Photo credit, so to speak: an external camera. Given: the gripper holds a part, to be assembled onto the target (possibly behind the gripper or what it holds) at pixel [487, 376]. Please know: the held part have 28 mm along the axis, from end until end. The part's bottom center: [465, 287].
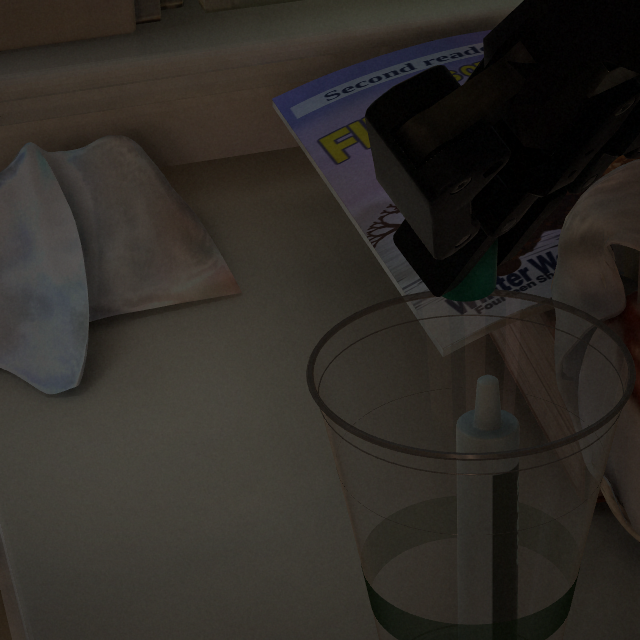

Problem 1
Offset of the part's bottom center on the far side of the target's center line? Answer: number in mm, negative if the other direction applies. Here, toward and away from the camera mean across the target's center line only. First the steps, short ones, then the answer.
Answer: Bottom at [465, 287], target at [487, 376]
Gap along the axis ≈ 25.6 mm
Pushed straight on, it lands at [465, 367]
Its miss has a component of 9.3 px farther from the camera
Scale that way ≈ 1.82 px/mm
Offset = 9.3 / 1.82 = 5.1 mm
Answer: +5.1

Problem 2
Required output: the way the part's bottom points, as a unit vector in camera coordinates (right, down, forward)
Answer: [0.06, 0.88, 0.47]

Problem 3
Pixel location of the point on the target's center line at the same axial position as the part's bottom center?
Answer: [488, 296]
